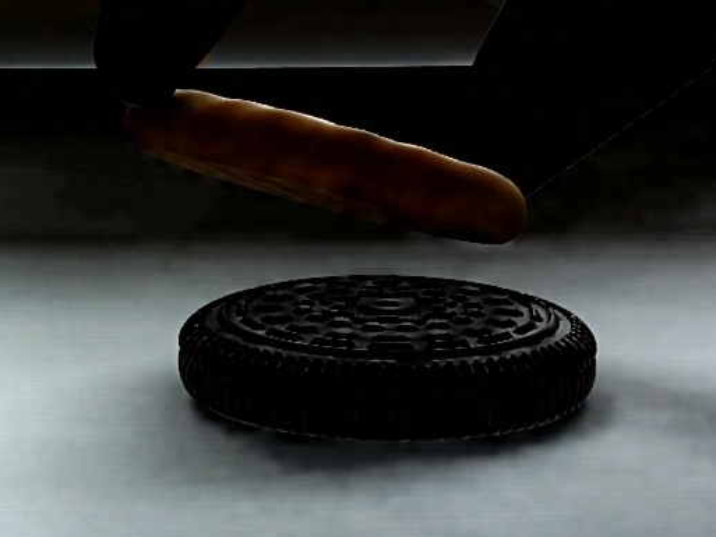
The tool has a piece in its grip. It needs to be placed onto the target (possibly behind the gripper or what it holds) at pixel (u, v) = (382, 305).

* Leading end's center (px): (319, 198)
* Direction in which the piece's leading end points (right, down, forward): [-0.26, 0.97, -0.05]
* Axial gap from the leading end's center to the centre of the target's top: 9.1 mm

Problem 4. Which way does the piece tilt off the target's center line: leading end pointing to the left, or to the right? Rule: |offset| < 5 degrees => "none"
Left

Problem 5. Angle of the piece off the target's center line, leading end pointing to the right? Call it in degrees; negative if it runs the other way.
-14

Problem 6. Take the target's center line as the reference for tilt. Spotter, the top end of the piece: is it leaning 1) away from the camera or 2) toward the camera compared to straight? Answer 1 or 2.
1

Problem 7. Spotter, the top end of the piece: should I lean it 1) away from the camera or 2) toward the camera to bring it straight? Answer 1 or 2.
2
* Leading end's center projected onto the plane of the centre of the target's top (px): (318, 281)
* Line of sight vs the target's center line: 77 degrees
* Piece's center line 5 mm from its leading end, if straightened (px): (319, 152)

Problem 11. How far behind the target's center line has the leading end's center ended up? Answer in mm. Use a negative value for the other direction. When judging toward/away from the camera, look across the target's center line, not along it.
10.5

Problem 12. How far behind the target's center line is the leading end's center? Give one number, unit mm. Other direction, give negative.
10.5
